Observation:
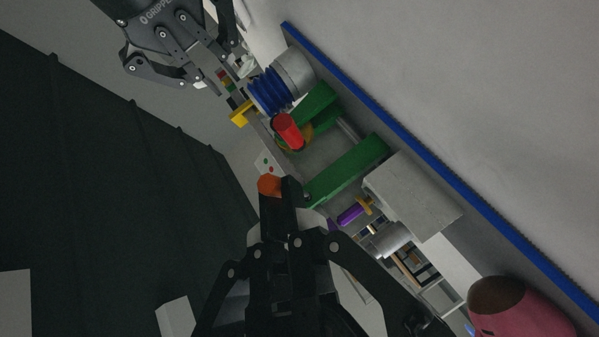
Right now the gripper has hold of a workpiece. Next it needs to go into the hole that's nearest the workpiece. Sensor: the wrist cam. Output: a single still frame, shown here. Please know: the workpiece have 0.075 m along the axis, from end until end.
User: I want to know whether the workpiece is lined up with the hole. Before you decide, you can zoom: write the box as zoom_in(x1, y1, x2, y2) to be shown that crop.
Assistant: zoom_in(260, 150, 360, 250)
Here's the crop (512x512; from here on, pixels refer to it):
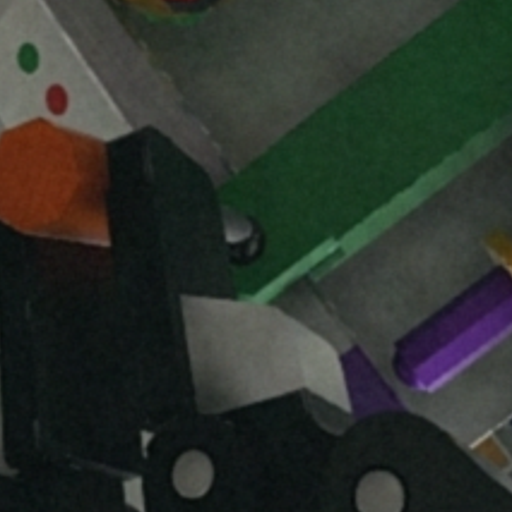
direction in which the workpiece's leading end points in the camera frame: [0.38, 0.20, 0.90]
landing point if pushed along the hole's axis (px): (261, 239)
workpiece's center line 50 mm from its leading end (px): (123, 197)
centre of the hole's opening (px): (240, 240)
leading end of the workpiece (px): (244, 228)
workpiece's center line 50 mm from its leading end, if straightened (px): (173, 183)
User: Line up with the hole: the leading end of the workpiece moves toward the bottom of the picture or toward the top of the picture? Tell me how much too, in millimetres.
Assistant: 0 mm
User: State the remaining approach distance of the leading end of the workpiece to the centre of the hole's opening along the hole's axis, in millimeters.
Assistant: Hard to tell when looking along the axis: roughly 2 to 24 mm. A side view would settle it.
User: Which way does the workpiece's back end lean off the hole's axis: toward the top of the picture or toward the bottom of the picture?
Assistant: down
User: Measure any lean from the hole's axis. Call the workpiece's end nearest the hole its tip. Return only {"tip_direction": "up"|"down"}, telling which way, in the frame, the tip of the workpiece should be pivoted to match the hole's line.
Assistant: {"tip_direction": "down"}
